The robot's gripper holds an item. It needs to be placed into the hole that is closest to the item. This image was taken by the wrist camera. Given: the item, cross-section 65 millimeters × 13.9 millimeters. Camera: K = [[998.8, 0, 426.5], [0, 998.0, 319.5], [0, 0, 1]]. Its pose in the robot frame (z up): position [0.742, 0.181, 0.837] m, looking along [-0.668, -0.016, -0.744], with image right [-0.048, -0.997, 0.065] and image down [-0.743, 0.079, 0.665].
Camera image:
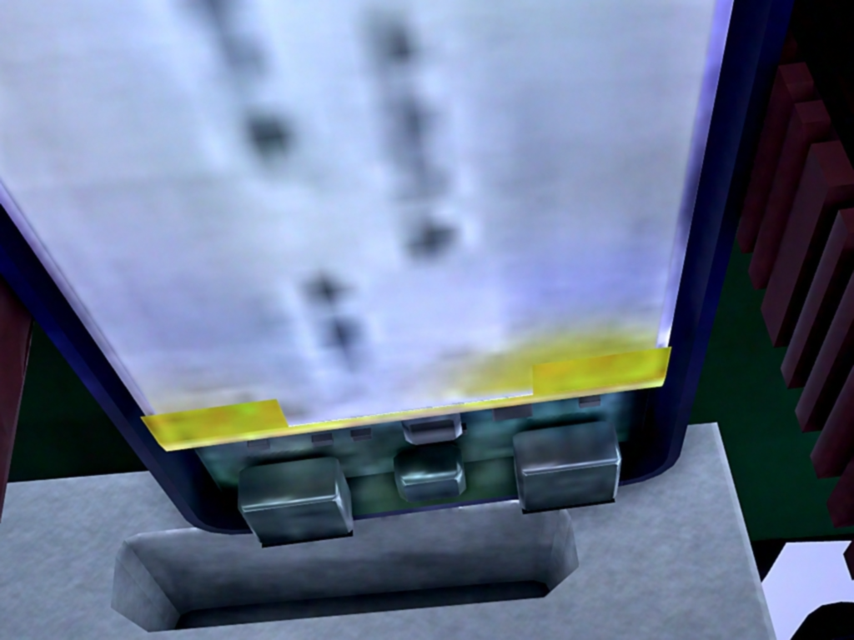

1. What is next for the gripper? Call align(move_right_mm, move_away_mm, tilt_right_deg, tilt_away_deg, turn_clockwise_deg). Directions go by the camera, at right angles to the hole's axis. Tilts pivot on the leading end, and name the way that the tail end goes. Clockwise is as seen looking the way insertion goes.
align(-13.9, -5.0, 4, -1, 1)
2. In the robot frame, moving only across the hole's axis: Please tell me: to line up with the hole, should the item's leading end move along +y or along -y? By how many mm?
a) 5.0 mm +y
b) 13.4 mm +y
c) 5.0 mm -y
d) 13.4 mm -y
b
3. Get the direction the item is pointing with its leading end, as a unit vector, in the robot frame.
[-0.97, -0.07, -0.23]
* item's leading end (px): (433, 486)
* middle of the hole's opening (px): (345, 563)
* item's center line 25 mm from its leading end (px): (414, 396)
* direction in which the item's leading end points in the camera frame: [0.10, 0.56, 0.82]
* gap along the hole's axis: 9.7 mm
